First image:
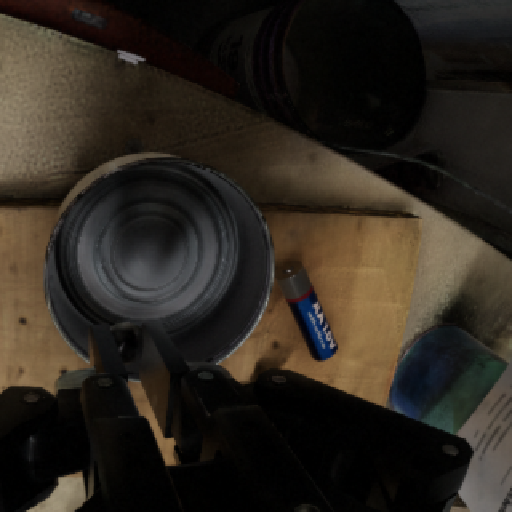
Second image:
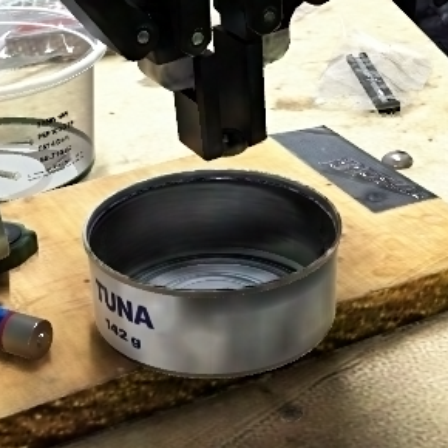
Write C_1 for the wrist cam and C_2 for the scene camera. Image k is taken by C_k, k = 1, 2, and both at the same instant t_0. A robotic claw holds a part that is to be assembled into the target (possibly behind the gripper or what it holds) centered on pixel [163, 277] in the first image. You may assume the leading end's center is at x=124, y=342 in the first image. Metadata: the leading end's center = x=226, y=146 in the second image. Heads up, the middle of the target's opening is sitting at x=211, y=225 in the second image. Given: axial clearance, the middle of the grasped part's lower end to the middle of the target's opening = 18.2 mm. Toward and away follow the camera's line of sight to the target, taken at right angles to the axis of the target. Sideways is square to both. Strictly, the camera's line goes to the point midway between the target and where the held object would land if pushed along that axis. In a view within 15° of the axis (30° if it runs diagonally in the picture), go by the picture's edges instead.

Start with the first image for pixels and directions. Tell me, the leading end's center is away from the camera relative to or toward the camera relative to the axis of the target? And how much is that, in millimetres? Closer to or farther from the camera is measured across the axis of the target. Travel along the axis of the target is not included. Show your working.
The first image: leading end at x=124, y=342, target at x=163, y=277
The second image: leading end at x=226, y=146, target at x=211, y=225
Let g be the gap along the axis, d the offset away from the first image's camera, and s the offset to the right in the first image
s ≈ -20.8 mm
In the first image it looks 12.3 mm out along the axis: 0.38 g + 0.92 d + 0.13 s = 12.3
In the second image it looks 26.2 mm out along the axis: 0.89 g + 0.29 d - 0.36 s = 26.2
Solving: g = 18.2 mm, d = 8.8 mm
So: Away, 8.8 mm
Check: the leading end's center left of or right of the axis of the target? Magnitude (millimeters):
Left, 20.8 mm
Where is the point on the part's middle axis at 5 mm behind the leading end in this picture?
x=126, y=348
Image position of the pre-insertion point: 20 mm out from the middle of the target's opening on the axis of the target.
x=175, y=298
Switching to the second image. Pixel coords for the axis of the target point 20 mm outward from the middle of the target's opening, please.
x=209, y=170
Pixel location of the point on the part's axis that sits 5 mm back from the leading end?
x=225, y=133
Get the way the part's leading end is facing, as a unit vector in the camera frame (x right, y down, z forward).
[0.08, 0.79, 0.61]
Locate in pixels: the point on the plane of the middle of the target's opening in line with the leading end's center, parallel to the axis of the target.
x=227, y=195
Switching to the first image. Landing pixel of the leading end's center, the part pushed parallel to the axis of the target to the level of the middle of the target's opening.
x=118, y=320
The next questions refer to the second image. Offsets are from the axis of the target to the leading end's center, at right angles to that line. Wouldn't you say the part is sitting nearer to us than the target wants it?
No
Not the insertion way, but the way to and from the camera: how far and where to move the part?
21.9 mm closer to the camera
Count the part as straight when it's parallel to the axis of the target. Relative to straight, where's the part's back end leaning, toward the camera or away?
It's leaning toward the camera.
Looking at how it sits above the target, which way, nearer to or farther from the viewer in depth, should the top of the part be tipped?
Away from the viewer
